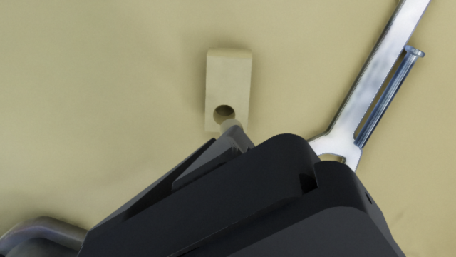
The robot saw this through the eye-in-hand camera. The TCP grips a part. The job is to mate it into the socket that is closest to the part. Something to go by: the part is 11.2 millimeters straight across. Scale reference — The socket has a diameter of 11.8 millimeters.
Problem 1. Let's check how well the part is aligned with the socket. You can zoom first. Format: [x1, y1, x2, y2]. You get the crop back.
[180, 70, 280, 170]
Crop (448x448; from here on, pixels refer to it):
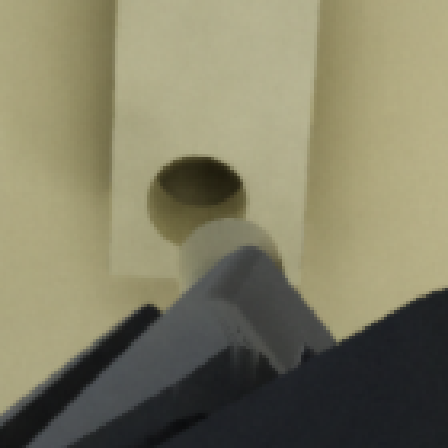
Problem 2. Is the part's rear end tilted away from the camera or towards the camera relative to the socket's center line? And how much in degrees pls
4° away
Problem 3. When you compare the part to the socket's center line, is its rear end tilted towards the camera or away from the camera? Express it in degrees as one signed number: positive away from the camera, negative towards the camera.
+4
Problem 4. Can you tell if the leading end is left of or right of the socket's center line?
right
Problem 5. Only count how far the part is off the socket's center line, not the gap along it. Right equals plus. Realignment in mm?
-4 mm
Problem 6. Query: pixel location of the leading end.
[228, 263]
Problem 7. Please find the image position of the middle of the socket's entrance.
[197, 203]
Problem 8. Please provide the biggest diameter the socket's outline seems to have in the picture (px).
101
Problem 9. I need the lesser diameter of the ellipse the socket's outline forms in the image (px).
94
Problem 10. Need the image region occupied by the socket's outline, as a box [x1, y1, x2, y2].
[147, 155, 247, 249]
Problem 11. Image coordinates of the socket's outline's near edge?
[200, 155]
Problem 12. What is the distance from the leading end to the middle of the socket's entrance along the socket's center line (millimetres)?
19
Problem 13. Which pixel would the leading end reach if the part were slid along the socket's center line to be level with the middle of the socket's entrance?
[230, 203]
